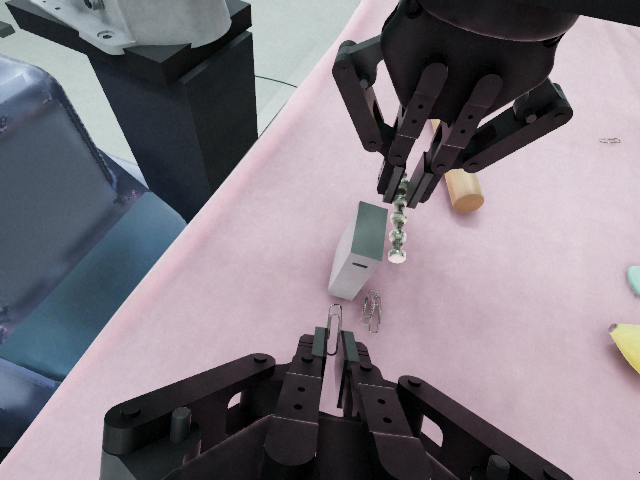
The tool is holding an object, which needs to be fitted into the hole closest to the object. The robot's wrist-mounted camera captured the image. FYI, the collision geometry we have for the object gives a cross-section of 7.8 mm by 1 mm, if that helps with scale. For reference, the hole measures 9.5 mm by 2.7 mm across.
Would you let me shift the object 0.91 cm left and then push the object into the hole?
Not yet. That move goes the wrong way. Swing the object's back end 4.4° left, pivoting on its leading end. Twist it 3.6° clockwise, as seen from its back end. Shift the object 0.91 cm right. Then push it straight in.

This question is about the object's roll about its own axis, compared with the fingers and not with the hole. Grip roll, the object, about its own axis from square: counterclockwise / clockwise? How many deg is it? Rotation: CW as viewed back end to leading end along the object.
Hard to tell from this view: probably between 31.0° clockwise and 2.0° counterclockwise. I'd look again from closer, or from another side.

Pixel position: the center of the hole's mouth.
(359, 265)

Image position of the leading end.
(336, 303)

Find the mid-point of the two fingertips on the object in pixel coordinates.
(331, 352)

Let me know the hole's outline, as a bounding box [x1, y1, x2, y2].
[352, 262, 367, 268]

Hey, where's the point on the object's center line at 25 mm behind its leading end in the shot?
(331, 349)

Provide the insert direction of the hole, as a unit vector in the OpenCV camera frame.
[0.20, -0.80, 0.56]

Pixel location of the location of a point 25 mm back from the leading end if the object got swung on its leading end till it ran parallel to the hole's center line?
(328, 348)

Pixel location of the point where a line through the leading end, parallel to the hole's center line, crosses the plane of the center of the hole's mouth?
(344, 262)

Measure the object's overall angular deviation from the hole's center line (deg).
4.5°
